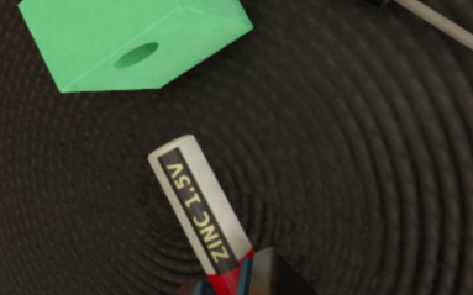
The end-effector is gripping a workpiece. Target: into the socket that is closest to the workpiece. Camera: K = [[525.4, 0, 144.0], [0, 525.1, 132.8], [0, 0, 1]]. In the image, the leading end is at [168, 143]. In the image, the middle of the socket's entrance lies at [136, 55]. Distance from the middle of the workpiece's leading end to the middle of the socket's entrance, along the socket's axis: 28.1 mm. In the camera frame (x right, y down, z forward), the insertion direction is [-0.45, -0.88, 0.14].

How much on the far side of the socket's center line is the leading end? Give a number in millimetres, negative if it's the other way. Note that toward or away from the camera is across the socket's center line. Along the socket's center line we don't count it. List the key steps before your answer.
Leading end at [168, 143], socket at [136, 55]
Gap along the axis ≈ 28.1 mm
Pushed straight in, it lands at [123, 55]
Its miss has a component of 6.1 px nearer to the camera
Scale that way ≈ 0.99 px/mm
Offset = 6.1 / 0.99 = 6.2 mm
Answer: -6.2
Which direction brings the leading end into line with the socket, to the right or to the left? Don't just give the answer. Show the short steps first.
Leading end at [168, 143], socket at [136, 55]
Gap along the axis ≈ 28.1 mm
Pushed straight in, it lands at [123, 55]
Its miss has a component of 11.1 px to the left
Scale that way ≈ 3.48 px/mm
Offset = 11.1 / 3.48 = 3.2 mm
Answer: Right
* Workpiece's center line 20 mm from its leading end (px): [202, 209]
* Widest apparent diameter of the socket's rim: 51 px
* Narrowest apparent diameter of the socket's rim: 14 px
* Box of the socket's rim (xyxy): [113, 42, 158, 68]
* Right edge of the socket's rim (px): [158, 44]
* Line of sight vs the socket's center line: 74 degrees
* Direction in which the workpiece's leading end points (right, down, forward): [-0.45, -0.88, 0.14]
